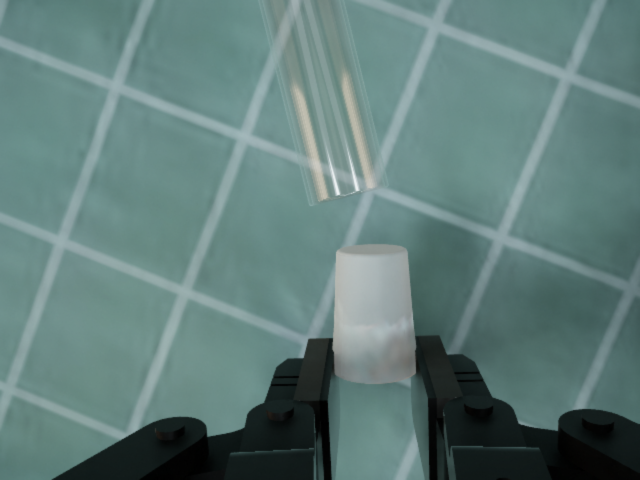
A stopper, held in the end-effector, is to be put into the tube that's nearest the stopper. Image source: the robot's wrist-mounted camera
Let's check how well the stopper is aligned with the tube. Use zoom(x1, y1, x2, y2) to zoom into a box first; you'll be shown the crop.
zoom(220, 150, 520, 450)
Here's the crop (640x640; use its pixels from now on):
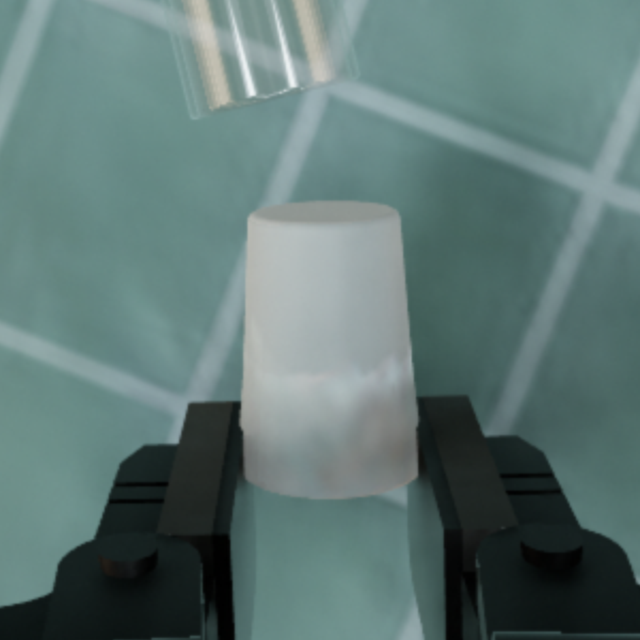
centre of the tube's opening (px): (275, 98)
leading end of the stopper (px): (323, 210)
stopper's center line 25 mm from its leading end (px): (329, 441)
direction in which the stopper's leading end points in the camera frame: [-0.04, -0.99, -0.13]
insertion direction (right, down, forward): [-0.24, -0.97, -0.05]
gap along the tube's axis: 12.7 mm
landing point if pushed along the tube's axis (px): (294, 92)
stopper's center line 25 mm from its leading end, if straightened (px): (379, 439)
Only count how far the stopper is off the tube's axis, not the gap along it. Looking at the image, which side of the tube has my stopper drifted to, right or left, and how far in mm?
Right, 2.2 mm
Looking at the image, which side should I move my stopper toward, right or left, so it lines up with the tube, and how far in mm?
Left, 2.2 mm
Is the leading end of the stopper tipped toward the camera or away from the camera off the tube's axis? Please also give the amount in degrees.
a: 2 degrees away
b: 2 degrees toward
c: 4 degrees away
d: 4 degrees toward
d
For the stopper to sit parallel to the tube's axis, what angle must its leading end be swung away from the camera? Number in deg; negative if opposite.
4
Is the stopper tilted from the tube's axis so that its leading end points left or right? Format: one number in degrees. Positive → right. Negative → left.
12
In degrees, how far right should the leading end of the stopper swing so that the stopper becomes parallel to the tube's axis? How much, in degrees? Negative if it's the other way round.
-12
